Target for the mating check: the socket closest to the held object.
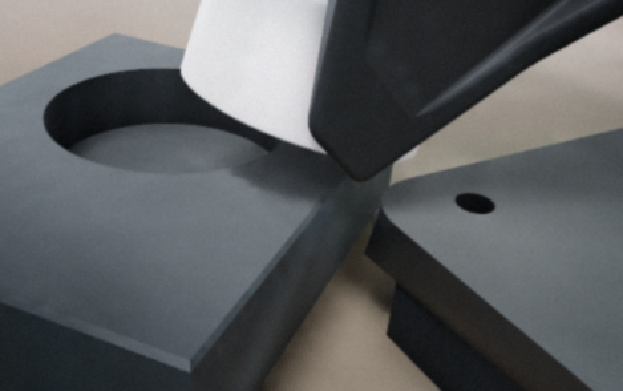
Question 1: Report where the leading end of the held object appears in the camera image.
(300, 107)
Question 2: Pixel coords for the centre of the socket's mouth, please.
(170, 114)
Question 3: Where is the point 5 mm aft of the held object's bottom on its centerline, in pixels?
(311, 77)
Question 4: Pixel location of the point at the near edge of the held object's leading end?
(314, 151)
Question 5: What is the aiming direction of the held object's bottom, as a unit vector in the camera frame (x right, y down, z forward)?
[-0.33, 0.88, 0.35]
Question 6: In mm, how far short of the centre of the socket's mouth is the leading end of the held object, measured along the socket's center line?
8 mm
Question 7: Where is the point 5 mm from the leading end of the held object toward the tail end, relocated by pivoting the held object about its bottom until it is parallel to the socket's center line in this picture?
(303, 77)
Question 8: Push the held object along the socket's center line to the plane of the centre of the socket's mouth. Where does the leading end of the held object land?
(296, 150)
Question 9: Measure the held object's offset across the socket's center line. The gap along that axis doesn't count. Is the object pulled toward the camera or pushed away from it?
pulled
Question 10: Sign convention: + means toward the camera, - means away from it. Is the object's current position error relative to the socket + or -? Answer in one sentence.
The error is +.
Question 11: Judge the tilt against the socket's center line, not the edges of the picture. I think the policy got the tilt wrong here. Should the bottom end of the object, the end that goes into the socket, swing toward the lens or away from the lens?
away
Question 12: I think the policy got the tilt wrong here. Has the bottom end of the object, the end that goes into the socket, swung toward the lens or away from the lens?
toward
